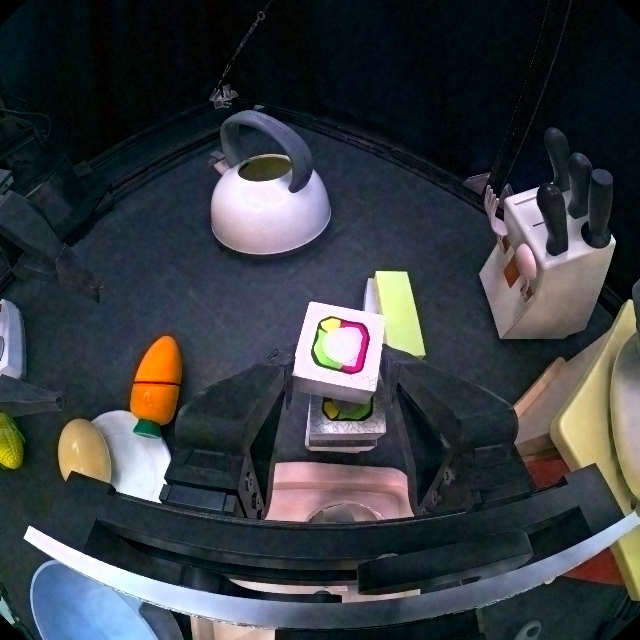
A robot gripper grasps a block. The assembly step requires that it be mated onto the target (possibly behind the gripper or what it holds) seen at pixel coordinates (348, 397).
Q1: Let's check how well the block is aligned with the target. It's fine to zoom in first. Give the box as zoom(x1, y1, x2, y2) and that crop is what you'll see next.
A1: zoom(260, 270, 490, 500)
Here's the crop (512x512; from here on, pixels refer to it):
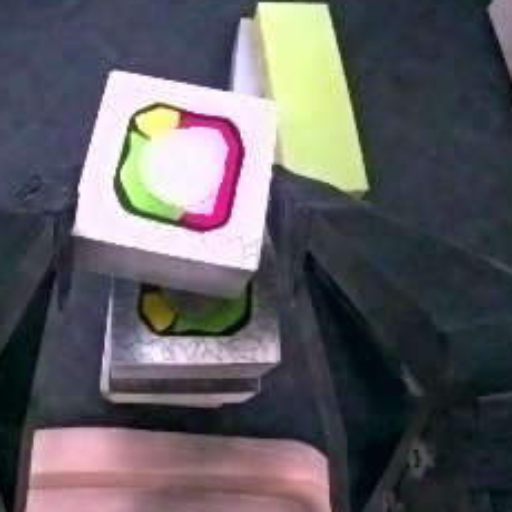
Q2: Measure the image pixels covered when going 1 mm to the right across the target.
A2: 4.4
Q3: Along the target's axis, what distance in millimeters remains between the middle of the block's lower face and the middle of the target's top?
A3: 4 mm
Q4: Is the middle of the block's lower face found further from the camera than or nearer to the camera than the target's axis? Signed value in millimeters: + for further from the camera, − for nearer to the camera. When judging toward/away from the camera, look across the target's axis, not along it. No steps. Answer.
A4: 15
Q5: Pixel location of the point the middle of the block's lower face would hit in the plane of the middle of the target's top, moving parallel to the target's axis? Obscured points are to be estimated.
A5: (170, 213)
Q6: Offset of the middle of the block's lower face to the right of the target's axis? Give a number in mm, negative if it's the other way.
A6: -10
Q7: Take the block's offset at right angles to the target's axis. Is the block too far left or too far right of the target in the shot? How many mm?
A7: Left, 10 mm
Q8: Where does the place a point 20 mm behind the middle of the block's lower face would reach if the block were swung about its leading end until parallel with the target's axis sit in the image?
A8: (178, 169)
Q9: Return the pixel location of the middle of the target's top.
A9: (195, 284)
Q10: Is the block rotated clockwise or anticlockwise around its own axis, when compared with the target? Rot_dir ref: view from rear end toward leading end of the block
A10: clockwise
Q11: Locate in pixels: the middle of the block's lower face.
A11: (171, 207)
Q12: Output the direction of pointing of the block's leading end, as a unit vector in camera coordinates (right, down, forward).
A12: [-0.02, 0.50, 0.87]
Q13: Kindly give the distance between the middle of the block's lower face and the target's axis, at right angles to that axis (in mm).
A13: 18 mm
